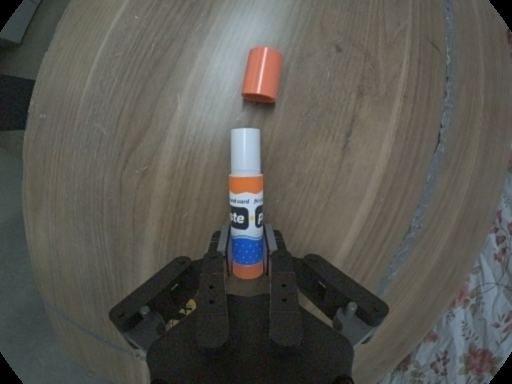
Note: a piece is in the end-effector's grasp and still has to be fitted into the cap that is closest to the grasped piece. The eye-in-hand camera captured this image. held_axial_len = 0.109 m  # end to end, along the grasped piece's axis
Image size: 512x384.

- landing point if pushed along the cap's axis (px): [250, 96]
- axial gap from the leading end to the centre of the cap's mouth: 24.5 mm
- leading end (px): [245, 130]

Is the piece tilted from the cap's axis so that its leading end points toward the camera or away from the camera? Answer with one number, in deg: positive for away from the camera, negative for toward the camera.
4

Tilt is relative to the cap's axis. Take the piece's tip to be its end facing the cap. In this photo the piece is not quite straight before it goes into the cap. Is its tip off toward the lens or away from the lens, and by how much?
Away from the lens, 4°
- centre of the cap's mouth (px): [258, 98]
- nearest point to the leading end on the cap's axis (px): [252, 131]

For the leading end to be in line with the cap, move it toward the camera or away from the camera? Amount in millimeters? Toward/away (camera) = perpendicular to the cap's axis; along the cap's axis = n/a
Can't tell exactly from this view: somewhere between 2.0 mm toward and 12.0 mm away. I'd look again from closer, or from another side.
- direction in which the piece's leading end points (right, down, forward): [-0.01, -0.99, -0.17]
